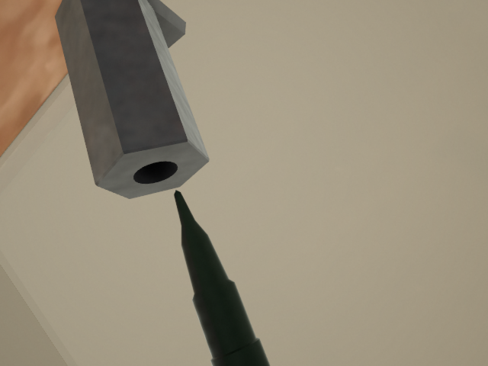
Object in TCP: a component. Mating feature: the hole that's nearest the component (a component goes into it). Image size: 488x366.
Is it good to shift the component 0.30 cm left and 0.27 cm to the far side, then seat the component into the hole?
Not yet. Tilt the component's back end 2° left and 3° to the near side, pivoting on its leading end. Then make that move, and guide it straight in.

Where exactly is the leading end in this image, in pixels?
[175, 189]

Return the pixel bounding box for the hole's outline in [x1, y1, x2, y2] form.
[133, 161, 177, 183]

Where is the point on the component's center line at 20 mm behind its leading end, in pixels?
[208, 277]

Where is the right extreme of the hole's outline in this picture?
[177, 166]

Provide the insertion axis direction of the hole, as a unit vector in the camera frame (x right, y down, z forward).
[-0.35, -0.87, 0.34]

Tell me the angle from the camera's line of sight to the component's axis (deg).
71°

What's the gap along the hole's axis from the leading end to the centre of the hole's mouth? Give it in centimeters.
0.66 cm

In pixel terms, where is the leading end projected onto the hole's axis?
[163, 198]

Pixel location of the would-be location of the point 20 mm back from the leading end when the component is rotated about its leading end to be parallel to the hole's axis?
[204, 277]
